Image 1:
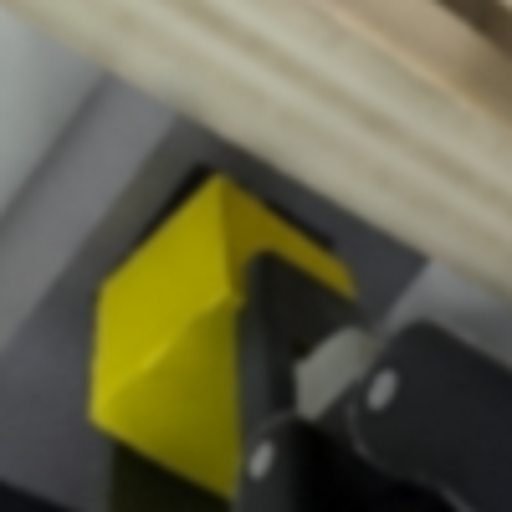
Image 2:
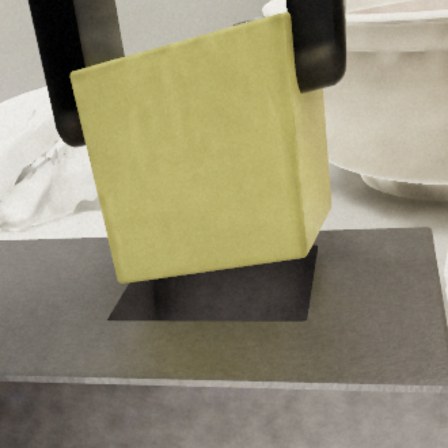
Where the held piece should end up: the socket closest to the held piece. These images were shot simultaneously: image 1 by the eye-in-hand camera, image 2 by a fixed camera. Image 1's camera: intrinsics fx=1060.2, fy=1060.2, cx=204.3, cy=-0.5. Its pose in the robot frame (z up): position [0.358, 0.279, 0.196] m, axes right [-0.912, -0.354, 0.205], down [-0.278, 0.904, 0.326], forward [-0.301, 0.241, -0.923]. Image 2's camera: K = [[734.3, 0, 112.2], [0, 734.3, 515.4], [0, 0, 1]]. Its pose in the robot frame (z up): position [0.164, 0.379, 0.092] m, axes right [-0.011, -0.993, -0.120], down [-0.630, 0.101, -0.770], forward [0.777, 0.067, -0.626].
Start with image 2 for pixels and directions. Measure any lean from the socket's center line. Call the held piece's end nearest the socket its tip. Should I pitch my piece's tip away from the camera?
Yes.
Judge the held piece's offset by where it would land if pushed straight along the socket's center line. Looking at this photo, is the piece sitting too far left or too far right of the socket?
It's sitting too far right.
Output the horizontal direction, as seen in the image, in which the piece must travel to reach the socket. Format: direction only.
left
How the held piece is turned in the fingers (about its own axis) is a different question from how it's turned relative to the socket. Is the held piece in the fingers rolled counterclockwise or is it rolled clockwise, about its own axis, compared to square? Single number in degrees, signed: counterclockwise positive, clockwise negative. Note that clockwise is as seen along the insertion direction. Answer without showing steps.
-5
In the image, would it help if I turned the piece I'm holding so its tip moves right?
No
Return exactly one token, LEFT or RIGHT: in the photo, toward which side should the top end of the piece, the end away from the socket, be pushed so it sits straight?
RIGHT
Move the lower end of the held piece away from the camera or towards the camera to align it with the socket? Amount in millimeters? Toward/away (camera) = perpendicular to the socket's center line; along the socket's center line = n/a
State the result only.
towards, 0.8 mm
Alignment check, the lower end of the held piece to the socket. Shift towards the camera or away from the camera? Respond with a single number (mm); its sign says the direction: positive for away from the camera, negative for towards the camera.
-0.8
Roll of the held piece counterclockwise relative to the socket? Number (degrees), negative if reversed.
-4
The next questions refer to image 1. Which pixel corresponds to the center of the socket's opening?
(215, 270)
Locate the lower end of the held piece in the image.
(224, 277)
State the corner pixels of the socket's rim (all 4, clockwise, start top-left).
(198, 159), (337, 240), (231, 372), (90, 300)
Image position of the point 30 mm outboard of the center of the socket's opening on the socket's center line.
(259, 384)
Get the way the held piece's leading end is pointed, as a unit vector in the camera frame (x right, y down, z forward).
[-0.04, -0.38, 0.92]
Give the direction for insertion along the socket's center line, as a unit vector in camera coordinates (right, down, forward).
[-0.20, -0.33, 0.92]
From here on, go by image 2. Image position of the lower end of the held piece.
(229, 245)
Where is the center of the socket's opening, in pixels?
(218, 280)
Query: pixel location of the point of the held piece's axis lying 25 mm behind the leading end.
(204, 75)
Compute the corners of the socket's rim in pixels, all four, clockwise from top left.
(149, 249), (318, 244), (306, 321), (106, 320)
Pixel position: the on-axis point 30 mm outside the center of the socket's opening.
(212, 80)
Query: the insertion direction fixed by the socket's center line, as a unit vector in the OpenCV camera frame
[0.12, 0.77, 0.63]
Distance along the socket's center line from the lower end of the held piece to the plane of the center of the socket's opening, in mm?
5.6 mm
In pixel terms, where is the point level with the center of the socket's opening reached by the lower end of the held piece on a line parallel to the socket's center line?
(230, 278)
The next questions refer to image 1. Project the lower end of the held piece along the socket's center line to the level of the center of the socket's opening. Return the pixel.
(217, 259)
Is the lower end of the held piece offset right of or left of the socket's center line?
right
